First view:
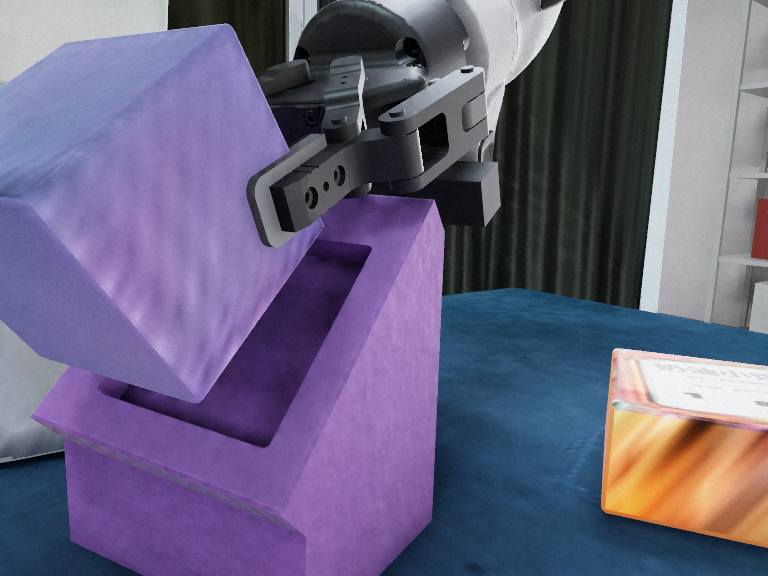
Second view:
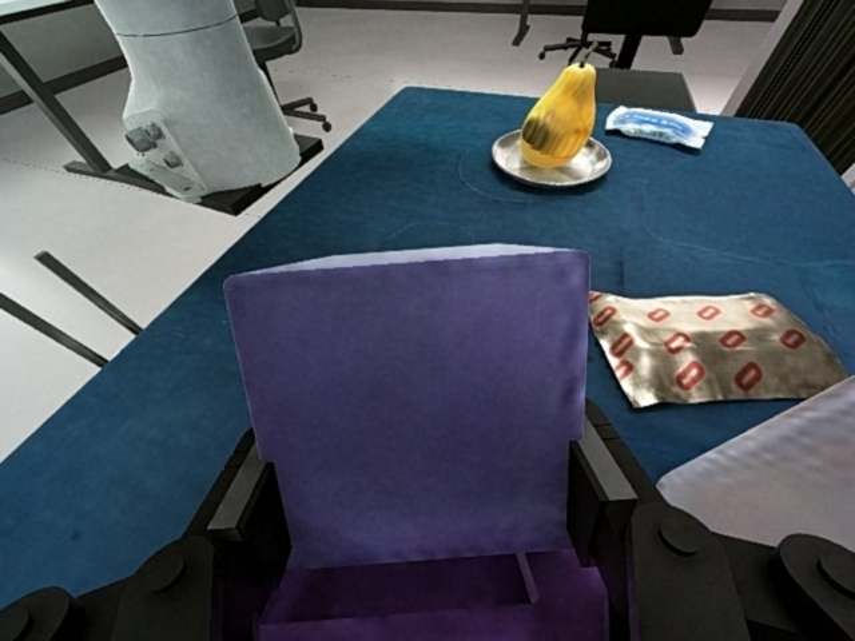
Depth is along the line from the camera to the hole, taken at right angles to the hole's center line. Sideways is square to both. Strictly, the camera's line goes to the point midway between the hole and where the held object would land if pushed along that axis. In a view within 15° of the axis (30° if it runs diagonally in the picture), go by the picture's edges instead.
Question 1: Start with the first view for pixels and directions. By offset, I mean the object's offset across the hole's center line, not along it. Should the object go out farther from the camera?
No
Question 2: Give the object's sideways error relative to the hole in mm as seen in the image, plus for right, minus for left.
-6.2 mm
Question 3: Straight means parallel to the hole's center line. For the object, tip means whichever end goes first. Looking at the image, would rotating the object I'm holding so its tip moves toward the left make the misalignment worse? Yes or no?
Yes
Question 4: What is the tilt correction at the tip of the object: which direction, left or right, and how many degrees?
Right, 4.5°
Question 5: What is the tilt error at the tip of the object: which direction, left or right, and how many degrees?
Left, 4.5°
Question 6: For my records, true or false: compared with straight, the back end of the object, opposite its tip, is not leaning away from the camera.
False
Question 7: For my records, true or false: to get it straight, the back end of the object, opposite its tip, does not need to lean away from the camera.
True
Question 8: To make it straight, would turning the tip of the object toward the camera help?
No
